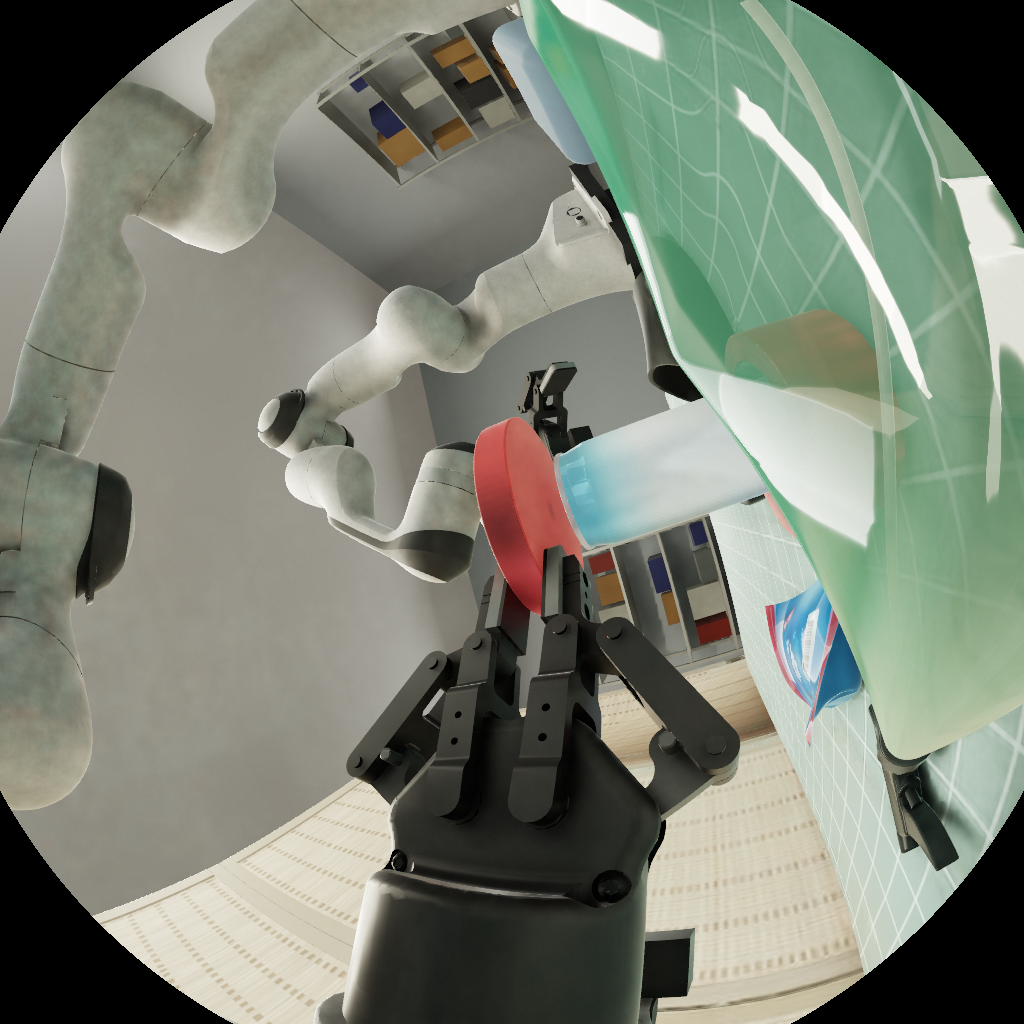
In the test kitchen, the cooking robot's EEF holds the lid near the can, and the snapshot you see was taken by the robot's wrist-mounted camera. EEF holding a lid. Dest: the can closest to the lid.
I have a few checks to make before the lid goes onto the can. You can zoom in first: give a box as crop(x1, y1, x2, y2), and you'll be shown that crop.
crop(380, 350, 670, 640)
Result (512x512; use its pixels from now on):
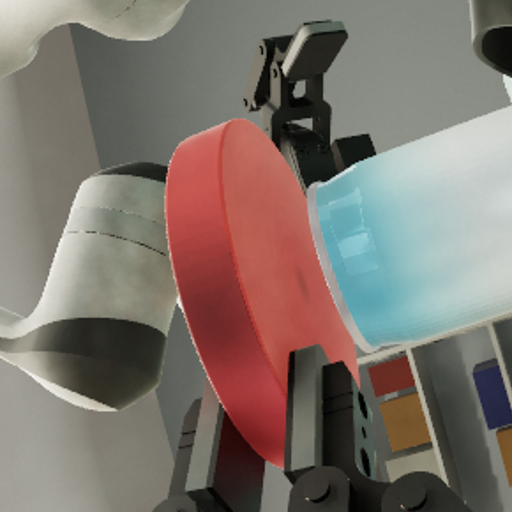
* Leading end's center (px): [302, 283]
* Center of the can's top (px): [342, 267]
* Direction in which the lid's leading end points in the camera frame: [0.89, -0.30, -0.34]
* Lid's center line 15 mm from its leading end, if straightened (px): [253, 300]
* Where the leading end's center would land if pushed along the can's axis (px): [339, 270]
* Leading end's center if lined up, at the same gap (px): [306, 280]
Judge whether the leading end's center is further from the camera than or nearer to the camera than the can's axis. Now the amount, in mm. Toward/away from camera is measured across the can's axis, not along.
Unclear from this view: somewhere between 12.0 mm nearer and 1.0 mm nearer. A closer look or another angle would help.
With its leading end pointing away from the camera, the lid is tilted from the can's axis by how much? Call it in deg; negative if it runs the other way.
0.5
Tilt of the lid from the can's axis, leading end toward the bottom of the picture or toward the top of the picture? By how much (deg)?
Down, 1.0 degrees
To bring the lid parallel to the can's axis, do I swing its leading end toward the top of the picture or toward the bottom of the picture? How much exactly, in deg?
Up, 1.0 degrees
